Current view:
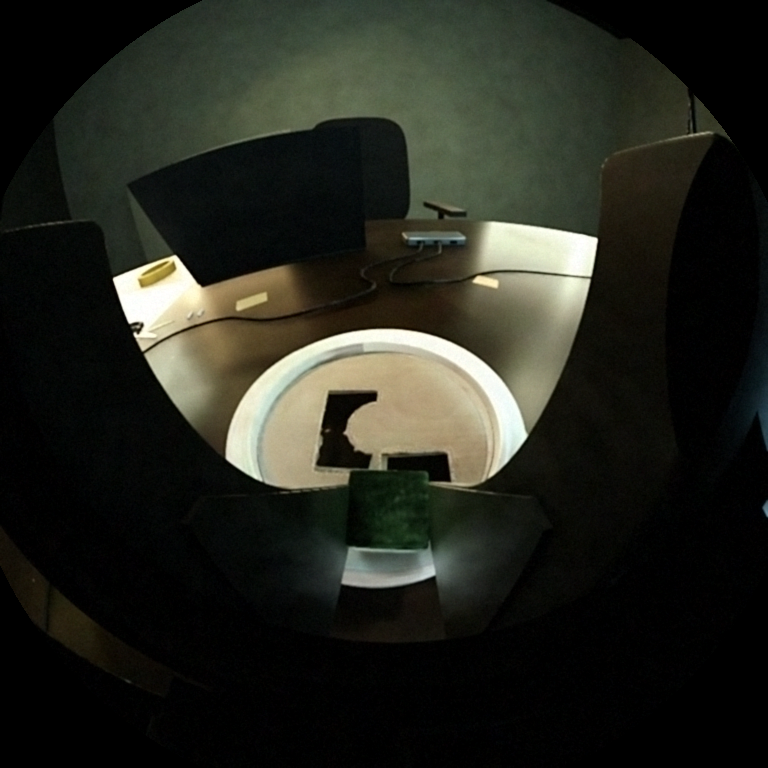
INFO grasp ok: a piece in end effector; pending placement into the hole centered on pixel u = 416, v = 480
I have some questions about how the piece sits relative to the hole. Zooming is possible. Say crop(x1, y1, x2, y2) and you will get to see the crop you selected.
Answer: crop(290, 420, 540, 670)
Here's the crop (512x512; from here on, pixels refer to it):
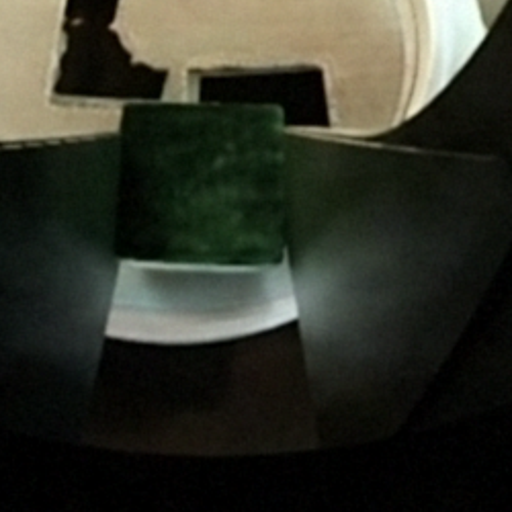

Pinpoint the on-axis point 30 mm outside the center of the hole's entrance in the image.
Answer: (268, 58)

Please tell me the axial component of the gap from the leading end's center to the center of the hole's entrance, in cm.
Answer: 0.9 cm

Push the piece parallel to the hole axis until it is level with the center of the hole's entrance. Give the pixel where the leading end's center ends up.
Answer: (205, 218)

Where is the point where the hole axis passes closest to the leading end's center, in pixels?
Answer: (262, 106)

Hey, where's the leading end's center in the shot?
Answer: (205, 205)

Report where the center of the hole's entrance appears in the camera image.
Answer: (260, 123)

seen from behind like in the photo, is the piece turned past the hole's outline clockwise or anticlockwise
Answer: clockwise

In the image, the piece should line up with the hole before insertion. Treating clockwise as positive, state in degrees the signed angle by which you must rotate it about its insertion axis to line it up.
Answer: -3°

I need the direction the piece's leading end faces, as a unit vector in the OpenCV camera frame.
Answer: [0.06, 0.57, 0.82]

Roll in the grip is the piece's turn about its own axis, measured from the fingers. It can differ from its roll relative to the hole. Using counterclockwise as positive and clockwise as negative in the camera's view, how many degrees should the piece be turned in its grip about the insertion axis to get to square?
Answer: +2°

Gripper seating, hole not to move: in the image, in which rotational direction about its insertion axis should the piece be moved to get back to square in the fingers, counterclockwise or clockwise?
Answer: Counterclockwise

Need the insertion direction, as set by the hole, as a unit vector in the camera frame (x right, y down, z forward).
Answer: [0.03, 0.72, 0.69]

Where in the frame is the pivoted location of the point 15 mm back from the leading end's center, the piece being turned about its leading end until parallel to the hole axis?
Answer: (204, 180)

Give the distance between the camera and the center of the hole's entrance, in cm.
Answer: 15.3 cm

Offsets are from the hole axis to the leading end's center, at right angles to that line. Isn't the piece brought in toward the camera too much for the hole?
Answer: Yes

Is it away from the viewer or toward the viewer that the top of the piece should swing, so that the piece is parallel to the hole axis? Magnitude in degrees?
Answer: Away, 11 degrees

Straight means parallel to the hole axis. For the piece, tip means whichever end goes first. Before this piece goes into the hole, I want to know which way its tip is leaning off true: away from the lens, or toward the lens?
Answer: Away from the lens
